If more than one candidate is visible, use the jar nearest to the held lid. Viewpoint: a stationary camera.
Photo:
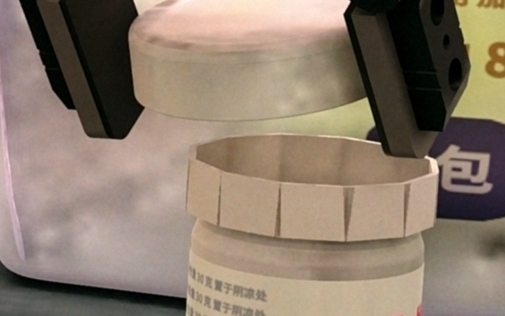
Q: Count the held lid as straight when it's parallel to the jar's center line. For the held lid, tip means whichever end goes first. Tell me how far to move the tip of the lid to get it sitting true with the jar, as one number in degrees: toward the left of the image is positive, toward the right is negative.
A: 9°

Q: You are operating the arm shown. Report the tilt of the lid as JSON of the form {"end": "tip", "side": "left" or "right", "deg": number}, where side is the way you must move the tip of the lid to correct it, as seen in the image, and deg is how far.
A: {"end": "tip", "side": "left", "deg": 9}

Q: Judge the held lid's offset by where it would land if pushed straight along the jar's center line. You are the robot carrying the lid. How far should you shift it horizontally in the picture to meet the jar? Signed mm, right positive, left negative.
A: +10 mm

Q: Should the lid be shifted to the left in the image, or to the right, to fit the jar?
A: It should be shifted to the right.

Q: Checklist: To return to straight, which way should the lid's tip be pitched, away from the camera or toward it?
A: The tip should be pitched 6° toward the camera.

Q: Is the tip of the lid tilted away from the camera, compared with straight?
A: Yes
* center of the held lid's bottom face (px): [266, 81]
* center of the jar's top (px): [313, 159]
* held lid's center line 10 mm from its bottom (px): [261, 33]
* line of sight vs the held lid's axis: 74°
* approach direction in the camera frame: [-0.06, 0.97, 0.24]
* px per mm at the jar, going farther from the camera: 1.0

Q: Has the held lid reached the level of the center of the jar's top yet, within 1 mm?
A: no
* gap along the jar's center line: 1.5 cm
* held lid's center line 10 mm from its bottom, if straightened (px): [269, 31]
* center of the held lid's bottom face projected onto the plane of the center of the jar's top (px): [261, 155]
